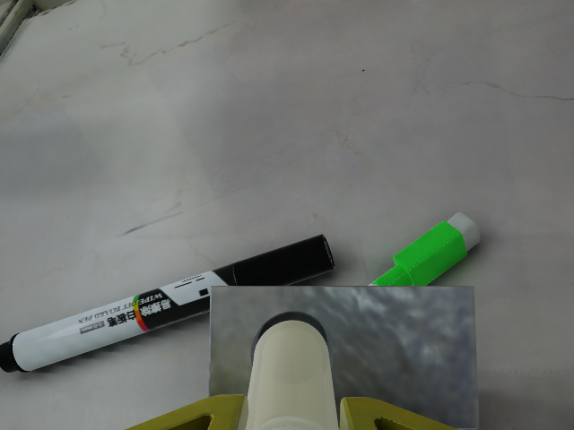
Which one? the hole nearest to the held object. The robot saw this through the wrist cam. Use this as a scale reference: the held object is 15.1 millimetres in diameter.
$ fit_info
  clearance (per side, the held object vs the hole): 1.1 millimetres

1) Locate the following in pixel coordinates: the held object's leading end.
(291, 356)
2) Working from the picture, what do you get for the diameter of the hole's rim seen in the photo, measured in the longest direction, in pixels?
84 px
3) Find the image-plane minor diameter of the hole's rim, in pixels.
82 px
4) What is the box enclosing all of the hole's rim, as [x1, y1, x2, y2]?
[250, 311, 333, 395]
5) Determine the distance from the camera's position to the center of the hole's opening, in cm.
13.4 cm
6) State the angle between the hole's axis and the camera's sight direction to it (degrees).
5°
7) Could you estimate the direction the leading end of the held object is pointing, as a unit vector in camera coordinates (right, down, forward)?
[0.02, -0.15, 0.99]
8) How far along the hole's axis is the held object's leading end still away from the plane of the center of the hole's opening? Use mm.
Hard to tell when looking along the axis: roughly 0 to 13 mm. A side view would settle it.
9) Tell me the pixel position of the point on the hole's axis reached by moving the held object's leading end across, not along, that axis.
(292, 355)
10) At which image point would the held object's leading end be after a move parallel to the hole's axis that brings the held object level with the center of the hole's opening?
(291, 354)
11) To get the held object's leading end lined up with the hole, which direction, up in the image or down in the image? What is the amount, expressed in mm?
0 mm
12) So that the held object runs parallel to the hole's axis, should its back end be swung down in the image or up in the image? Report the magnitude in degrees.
up, 16°
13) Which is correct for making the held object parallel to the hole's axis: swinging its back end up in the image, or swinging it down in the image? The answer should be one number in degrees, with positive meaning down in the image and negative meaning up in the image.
-16
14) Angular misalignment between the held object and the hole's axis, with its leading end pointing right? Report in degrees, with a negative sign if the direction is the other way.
0
